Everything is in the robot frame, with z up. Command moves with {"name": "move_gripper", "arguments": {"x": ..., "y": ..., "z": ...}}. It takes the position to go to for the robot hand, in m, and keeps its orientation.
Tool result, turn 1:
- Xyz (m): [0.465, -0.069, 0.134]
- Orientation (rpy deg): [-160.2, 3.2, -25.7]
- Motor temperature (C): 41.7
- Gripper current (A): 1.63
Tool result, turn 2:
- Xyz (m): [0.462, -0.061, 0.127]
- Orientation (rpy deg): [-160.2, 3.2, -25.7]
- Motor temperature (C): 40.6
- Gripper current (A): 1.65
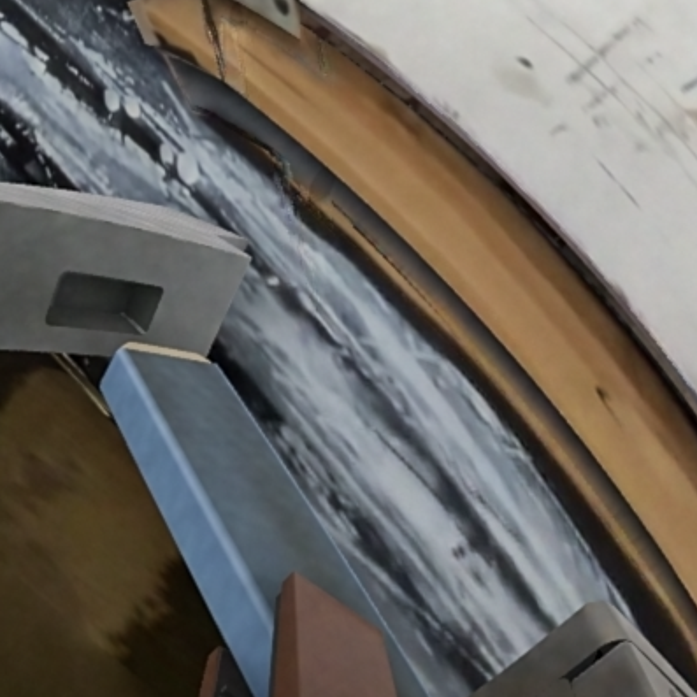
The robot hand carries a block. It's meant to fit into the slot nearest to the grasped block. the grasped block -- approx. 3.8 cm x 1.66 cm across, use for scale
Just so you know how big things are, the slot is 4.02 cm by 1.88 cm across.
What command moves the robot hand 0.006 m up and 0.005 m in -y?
{"name": "move_gripper", "arguments": {"x": 0.462, "y": -0.066, "z": 0.133}}
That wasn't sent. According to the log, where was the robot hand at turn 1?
[0.465, -0.069, 0.134]
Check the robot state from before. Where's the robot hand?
[0.462, -0.061, 0.127]
